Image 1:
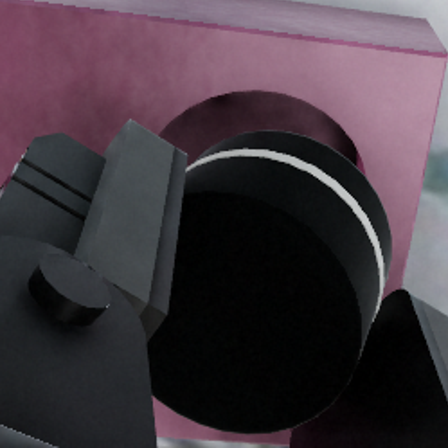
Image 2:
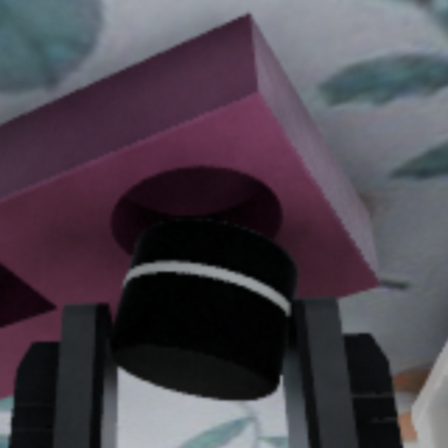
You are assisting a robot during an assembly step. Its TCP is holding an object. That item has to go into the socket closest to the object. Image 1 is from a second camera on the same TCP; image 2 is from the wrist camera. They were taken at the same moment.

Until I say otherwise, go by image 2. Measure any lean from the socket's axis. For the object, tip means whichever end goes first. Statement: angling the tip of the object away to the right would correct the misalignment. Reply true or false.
false
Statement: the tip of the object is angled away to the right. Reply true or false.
true
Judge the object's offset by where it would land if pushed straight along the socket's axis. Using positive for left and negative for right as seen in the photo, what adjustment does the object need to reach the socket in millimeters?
+3.4 mm
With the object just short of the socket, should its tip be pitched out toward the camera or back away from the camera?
Back away from the camera
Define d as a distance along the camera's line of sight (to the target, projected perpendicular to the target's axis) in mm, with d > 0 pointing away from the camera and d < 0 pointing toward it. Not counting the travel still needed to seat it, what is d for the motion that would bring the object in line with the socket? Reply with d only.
1.3
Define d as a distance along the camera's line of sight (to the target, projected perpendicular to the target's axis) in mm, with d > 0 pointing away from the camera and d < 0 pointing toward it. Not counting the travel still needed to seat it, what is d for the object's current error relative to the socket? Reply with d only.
-1.3
